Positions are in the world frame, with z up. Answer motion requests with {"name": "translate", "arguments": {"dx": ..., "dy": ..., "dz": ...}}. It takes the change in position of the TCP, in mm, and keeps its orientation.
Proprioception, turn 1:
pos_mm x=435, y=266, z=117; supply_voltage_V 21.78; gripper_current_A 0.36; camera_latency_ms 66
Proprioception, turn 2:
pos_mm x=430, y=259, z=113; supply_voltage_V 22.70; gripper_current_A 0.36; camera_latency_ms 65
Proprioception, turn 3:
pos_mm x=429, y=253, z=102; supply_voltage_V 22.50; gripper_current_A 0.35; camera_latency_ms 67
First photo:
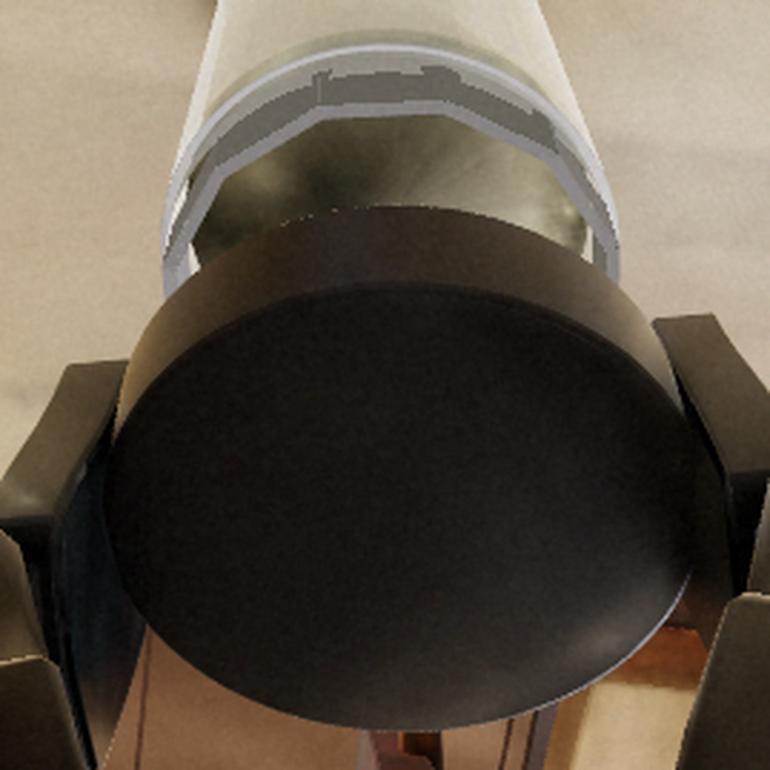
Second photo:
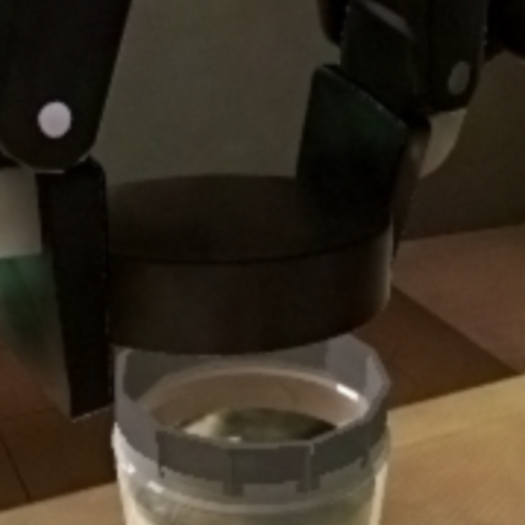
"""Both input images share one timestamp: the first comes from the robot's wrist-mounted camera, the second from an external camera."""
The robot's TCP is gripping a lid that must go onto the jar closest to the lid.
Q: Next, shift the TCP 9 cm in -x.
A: {"name": "translate", "arguments": {"dx": -90, "dy": 0, "dz": 0}}
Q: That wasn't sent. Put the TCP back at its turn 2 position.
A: {"name": "translate", "arguments": {"dx": 1, "dy": 6, "dz": 11}}
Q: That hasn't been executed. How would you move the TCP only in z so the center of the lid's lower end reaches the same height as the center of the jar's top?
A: {"name": "translate", "arguments": {"dx": 0, "dy": 0, "dz": -11}}
